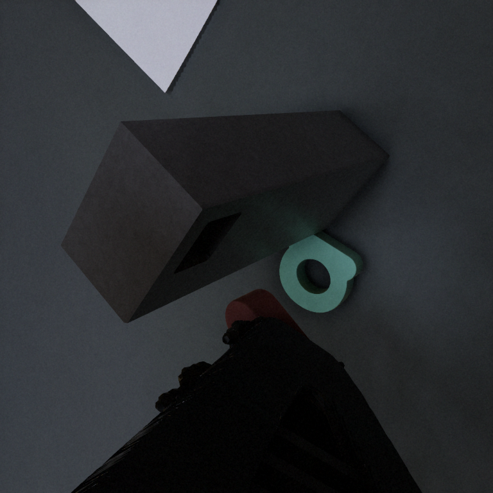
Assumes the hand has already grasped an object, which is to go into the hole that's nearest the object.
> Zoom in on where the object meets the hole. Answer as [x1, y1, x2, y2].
[110, 200, 270, 360]
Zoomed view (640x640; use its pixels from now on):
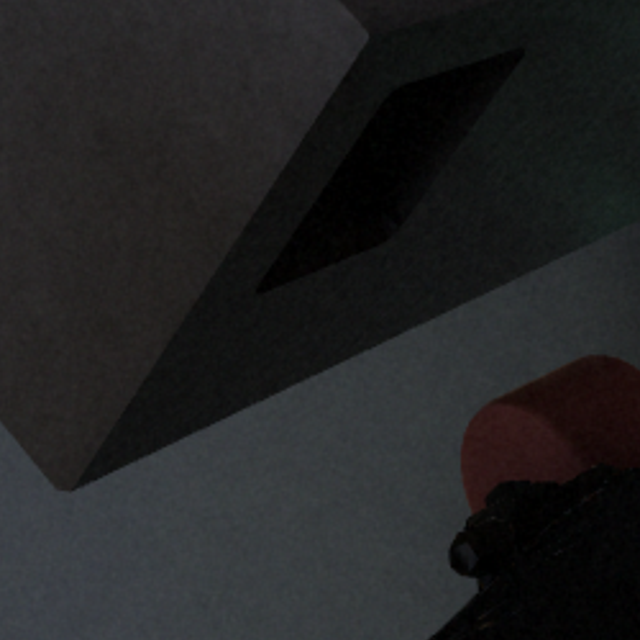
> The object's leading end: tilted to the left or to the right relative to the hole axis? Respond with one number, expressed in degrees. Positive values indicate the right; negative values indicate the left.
4
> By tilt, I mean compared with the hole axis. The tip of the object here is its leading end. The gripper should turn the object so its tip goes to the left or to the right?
So the tip goes to the left.
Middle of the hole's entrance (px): (391, 170)
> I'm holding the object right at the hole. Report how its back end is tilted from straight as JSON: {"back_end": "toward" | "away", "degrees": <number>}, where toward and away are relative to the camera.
{"back_end": "toward", "degrees": 6}
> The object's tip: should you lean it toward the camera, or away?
toward
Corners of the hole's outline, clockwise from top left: (391, 88), (532, 43), (391, 239), (248, 299)
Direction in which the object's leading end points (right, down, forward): [-0.60, -0.72, 0.35]
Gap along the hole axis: 12 mm
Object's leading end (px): (517, 395)
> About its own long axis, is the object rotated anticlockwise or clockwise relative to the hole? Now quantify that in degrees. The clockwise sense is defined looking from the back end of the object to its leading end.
14° anticlockwise
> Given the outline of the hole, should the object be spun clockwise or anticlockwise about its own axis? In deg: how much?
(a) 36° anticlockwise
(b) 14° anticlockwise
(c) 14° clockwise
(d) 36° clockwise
c
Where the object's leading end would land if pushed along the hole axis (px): (348, 209)
